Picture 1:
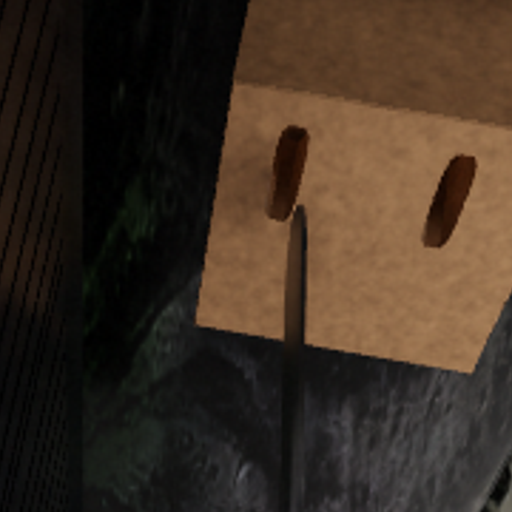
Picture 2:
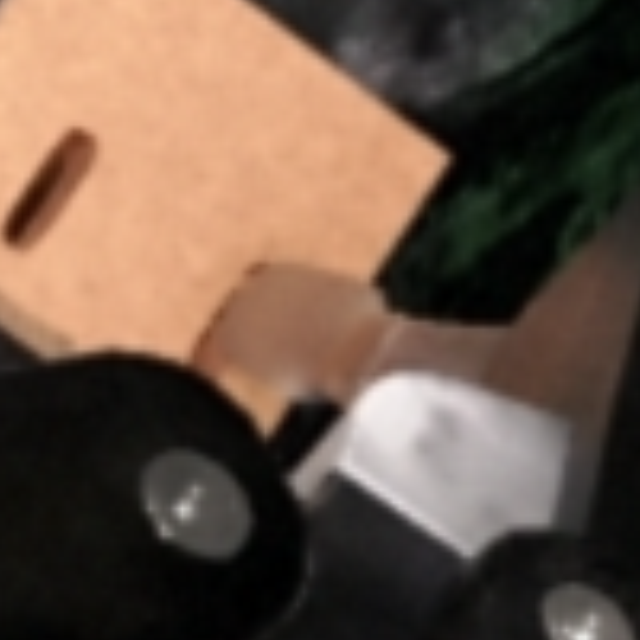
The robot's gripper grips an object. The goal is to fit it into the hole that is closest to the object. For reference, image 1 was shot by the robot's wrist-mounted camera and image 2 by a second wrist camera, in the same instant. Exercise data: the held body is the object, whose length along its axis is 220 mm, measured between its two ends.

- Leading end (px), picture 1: (296, 219)
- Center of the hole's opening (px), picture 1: (286, 175)
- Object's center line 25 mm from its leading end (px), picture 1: (295, 291)
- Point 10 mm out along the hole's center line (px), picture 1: (279, 209)
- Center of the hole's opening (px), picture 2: (234, 322)
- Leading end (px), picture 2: (238, 301)
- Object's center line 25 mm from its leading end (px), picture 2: (258, 313)
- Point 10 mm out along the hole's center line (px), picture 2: (253, 321)
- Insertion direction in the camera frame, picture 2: [-0.27, -0.05, 0.96]
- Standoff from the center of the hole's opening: 11.0 mm
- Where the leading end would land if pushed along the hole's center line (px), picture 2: (218, 303)
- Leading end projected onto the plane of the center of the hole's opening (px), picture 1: (302, 182)

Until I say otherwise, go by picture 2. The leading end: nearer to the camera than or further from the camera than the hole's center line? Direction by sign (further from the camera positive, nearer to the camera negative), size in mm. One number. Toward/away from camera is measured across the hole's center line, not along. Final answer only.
-2.6

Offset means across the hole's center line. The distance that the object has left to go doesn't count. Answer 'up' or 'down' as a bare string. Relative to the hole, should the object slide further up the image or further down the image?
down

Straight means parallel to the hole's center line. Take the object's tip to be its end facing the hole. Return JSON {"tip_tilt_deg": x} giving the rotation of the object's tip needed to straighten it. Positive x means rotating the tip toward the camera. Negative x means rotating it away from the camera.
{"tip_tilt_deg": 10}

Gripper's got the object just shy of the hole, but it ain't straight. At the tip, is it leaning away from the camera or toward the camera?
Away

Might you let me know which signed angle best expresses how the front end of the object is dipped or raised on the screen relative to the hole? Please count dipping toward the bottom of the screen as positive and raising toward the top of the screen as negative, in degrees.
-4°

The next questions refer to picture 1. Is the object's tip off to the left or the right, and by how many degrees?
The left, 6°

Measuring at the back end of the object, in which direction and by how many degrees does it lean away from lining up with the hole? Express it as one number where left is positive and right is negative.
-6°

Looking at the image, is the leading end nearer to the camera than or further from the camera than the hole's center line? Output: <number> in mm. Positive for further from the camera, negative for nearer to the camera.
1.1

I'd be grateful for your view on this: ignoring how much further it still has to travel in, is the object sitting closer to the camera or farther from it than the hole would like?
farther
